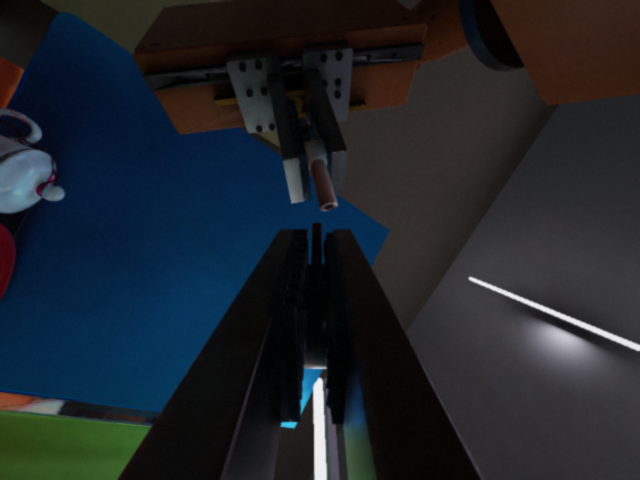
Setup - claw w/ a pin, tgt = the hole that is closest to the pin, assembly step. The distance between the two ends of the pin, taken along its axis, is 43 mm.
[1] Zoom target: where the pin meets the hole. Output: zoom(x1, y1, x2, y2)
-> zoom(250, 200, 370, 320)
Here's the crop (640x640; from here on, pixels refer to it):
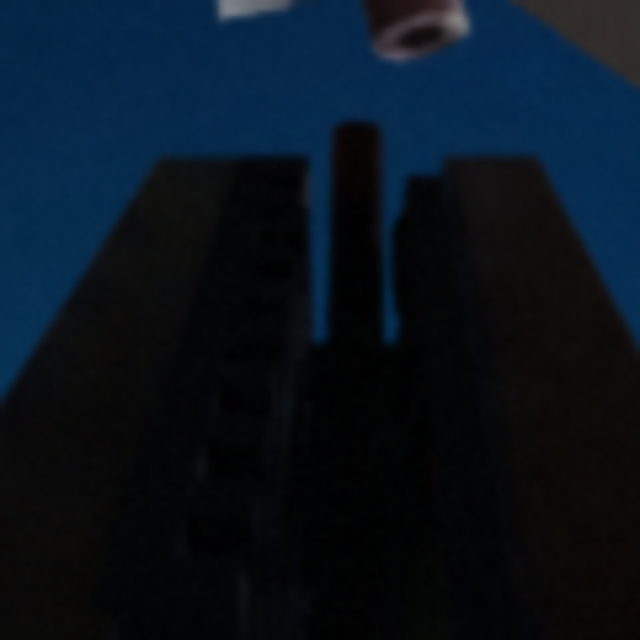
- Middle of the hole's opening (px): [420, 35]
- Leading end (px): [357, 127]
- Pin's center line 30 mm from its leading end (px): [352, 626]
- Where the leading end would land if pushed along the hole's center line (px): [341, 44]
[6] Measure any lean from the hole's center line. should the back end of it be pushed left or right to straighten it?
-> right
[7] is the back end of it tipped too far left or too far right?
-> left
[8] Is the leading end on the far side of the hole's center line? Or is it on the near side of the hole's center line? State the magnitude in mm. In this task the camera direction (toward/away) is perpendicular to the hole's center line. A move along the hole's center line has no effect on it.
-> Near side, 1.0 mm
